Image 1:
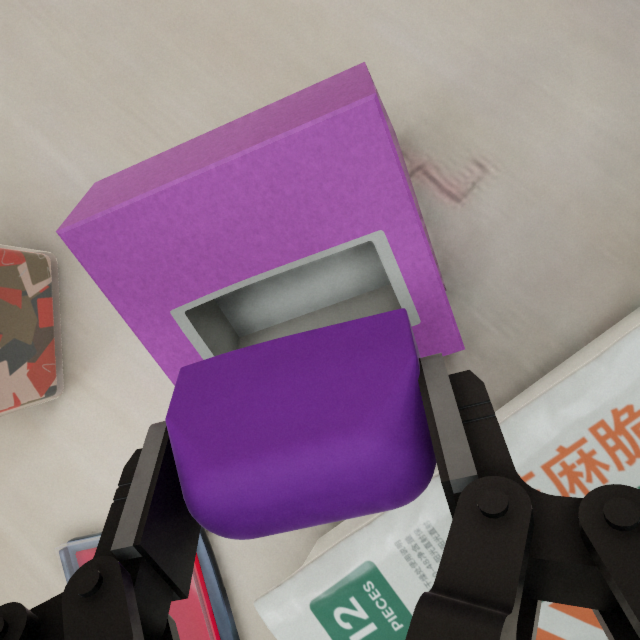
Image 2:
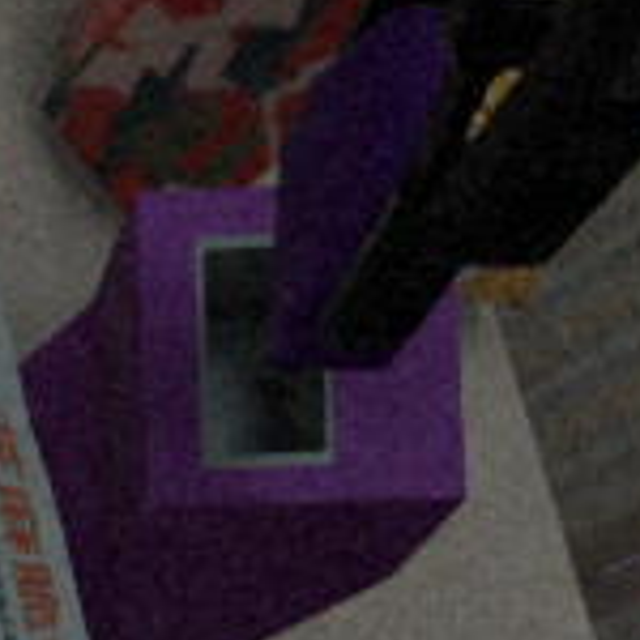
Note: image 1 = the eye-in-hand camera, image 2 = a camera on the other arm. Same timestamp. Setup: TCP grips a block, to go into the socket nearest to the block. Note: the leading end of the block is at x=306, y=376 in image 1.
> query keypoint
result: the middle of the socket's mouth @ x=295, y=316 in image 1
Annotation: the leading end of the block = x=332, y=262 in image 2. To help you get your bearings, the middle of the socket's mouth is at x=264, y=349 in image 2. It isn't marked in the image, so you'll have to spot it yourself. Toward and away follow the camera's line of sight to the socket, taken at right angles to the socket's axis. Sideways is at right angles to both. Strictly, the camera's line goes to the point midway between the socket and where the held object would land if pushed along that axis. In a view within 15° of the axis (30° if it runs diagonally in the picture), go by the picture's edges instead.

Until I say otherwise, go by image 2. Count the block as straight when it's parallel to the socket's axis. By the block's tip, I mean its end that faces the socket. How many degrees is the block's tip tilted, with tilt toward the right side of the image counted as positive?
2°
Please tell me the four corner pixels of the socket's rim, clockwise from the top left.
x=202, y=248, x=319, y=243, x=328, y=452, x=209, y=455
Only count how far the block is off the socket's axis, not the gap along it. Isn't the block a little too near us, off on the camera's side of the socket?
Yes
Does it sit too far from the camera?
No.
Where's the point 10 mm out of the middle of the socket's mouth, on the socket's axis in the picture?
x=281, y=320
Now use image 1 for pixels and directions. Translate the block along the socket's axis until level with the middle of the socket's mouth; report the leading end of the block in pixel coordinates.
x=307, y=306
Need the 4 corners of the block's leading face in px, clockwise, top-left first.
x=177, y=362, x=406, y=303, x=429, y=388, x=224, y=436
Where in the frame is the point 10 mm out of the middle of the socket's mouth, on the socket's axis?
x=295, y=334
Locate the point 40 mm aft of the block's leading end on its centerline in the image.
x=306, y=501
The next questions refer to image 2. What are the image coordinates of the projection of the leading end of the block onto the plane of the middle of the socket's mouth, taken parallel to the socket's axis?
x=271, y=364
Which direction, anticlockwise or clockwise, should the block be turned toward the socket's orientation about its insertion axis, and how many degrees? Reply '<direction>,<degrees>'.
anticlockwise,5
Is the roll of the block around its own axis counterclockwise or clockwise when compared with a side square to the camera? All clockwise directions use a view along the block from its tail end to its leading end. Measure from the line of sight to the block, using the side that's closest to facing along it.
counterclockwise
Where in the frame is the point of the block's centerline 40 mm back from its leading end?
x=420, y=105
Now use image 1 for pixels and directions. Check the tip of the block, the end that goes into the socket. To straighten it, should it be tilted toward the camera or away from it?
Away from it
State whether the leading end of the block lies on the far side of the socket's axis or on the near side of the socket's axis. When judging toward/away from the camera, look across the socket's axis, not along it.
near side
